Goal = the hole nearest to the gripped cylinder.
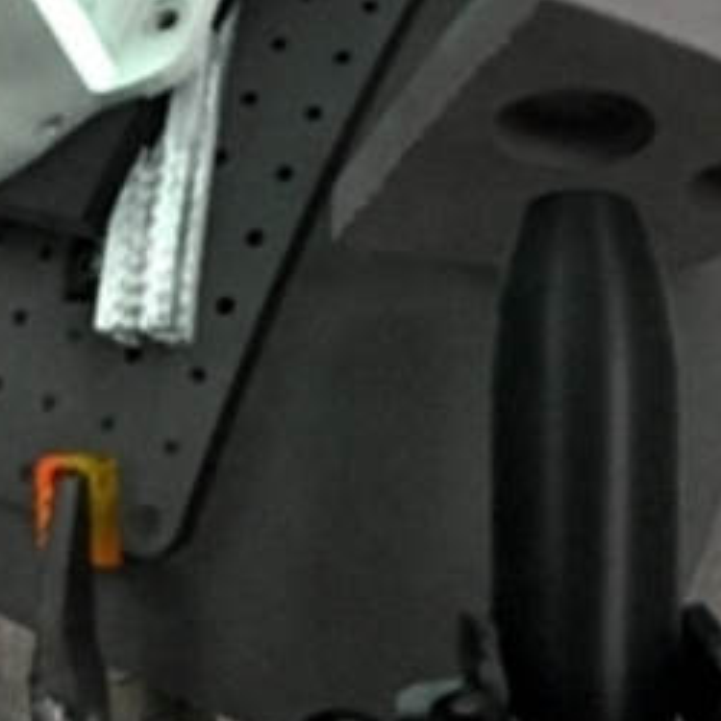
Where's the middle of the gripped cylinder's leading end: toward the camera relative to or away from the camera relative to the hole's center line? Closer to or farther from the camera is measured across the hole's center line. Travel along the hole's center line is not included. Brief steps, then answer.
Leading end at (580, 205), hole at (573, 131)
Gap along the axis ≈ 17.1 mm
Pushed straight in, it lands at (576, 136)
Its miss has a component of 5.4 px away from the camera
Scale that way ≈ 2.21 px/mm
Offset = 5.4 / 2.21 = 2.4 mm
Answer: Away

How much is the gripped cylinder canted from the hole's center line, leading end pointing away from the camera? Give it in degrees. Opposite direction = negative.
-4

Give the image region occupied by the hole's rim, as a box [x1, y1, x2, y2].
[489, 87, 656, 167]

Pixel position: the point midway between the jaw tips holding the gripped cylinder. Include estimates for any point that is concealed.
(577, 649)

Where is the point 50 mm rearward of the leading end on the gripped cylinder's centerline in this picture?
(585, 439)

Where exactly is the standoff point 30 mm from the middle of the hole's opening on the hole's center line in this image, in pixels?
(579, 257)

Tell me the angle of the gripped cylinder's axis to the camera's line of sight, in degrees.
70°

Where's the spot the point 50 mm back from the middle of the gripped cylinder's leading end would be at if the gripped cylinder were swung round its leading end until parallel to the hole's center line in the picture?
(588, 437)
